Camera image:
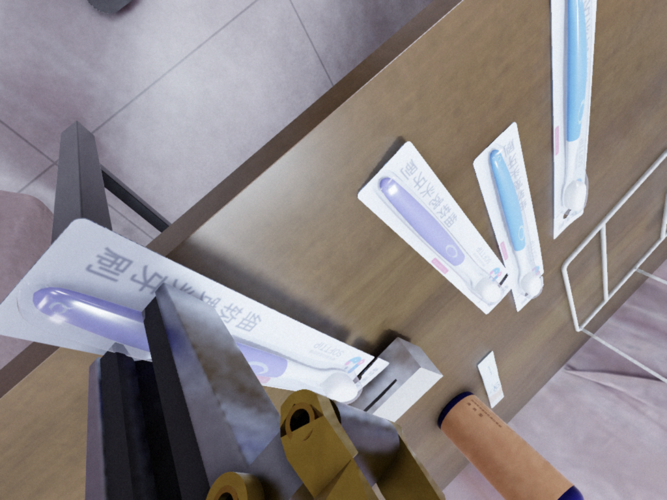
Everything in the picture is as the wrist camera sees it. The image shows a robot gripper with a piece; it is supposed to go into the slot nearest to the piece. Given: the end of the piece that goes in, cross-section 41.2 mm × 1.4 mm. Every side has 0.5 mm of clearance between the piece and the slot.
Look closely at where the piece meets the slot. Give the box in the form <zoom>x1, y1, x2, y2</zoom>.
<zoom>180, 210, 470, 500</zoom>
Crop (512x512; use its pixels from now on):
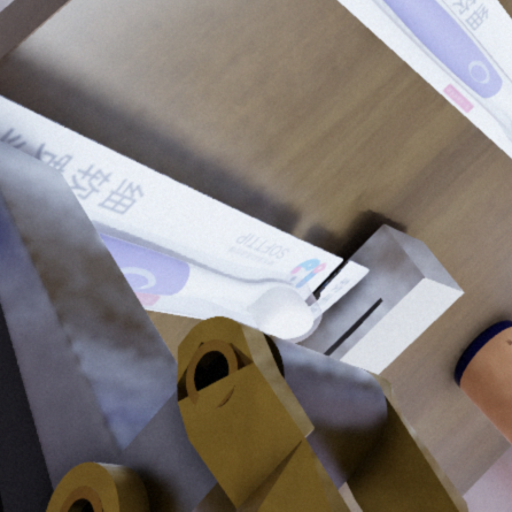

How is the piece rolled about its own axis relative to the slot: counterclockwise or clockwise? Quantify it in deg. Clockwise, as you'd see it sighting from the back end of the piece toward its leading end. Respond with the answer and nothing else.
Clockwise, 0.7°

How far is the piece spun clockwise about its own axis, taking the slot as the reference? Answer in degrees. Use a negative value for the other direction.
+0.7

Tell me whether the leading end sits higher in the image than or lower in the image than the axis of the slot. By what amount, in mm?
Higher, 11.3 mm

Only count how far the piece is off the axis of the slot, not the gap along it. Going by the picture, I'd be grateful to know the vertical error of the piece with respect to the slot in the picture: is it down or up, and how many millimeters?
Up, 11.3 mm

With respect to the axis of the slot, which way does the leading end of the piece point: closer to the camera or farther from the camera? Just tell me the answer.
Farther

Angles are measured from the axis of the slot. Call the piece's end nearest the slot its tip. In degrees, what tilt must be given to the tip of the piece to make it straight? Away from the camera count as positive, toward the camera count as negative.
-9.3°

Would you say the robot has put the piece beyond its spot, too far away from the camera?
Yes

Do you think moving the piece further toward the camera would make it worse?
No
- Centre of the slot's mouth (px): [347, 334]
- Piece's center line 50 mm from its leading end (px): [277, 283]
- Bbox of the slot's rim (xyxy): [313, 298, 381, 369]
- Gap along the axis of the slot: 3.4 mm
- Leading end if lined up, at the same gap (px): [342, 333]
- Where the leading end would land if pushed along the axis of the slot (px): [338, 302]
